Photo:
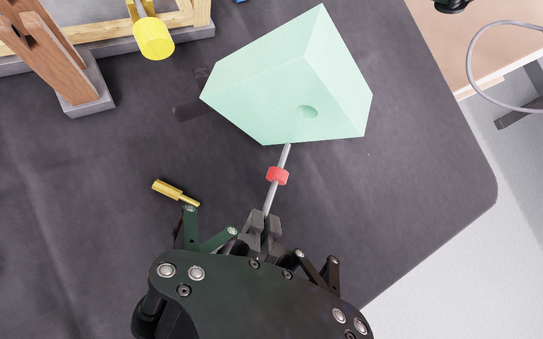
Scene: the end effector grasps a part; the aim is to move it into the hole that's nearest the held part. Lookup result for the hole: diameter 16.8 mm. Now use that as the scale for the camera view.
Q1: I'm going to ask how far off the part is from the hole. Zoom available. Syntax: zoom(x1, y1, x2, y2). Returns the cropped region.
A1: zoom(210, 50, 360, 200)
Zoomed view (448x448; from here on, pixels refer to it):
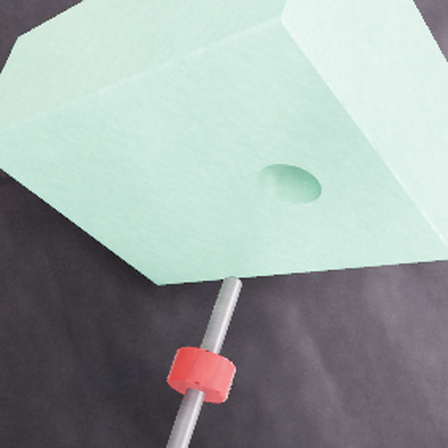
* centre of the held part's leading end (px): [234, 278]
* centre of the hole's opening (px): [289, 184]
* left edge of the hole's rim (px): [257, 175]
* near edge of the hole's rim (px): [295, 166]
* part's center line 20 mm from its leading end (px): [208, 355]
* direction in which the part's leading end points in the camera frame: [0.32, -0.91, 0.28]
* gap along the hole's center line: 32 mm
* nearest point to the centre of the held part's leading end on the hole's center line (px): [255, 293]
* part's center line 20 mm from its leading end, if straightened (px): [209, 355]
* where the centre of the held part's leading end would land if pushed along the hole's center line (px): [270, 167]
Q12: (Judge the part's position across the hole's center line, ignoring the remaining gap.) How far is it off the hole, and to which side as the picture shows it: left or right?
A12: 6 mm to the left
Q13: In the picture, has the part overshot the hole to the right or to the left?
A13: It has overshot to the left.
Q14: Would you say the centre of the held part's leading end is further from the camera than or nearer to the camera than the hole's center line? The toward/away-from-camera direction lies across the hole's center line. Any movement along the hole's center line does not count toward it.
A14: nearer
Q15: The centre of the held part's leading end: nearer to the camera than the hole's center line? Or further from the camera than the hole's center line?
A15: nearer
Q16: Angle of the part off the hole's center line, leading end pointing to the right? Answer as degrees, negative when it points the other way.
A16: +0.8
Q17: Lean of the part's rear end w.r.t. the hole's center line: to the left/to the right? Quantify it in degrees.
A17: 0.8° left
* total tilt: 1.1°
